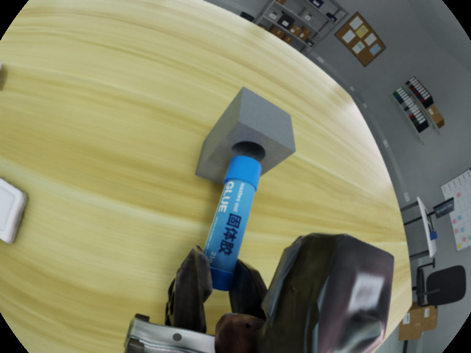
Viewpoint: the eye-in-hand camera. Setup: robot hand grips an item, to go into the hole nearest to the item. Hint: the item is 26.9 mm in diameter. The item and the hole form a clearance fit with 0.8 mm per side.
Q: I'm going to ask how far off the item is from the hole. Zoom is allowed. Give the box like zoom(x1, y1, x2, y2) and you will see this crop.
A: zoom(140, 100, 360, 320)
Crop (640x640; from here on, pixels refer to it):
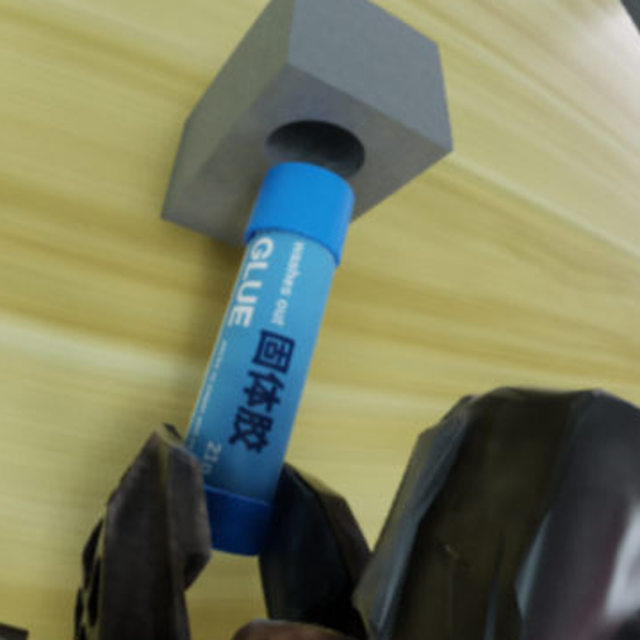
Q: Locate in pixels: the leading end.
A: (309, 189)
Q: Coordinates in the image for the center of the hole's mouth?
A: (314, 154)
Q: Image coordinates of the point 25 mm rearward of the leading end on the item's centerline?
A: (286, 266)
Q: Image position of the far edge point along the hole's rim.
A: (311, 185)
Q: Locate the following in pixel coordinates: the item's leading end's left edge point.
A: (264, 178)
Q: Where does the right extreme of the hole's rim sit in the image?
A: (365, 159)
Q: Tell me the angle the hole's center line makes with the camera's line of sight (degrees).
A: 50
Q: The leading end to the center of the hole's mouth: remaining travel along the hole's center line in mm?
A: 5.7 mm
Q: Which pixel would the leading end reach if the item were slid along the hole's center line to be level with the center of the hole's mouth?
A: (310, 173)
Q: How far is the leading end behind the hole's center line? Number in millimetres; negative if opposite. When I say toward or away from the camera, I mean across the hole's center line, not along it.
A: +8.5
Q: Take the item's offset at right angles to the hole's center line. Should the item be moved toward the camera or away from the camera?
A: toward the camera
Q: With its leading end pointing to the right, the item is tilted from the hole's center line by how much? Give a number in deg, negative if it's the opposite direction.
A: +10
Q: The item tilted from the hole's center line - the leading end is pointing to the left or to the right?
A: right
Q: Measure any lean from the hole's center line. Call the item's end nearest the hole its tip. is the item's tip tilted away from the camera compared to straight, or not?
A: no
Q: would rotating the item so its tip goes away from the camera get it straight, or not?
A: yes
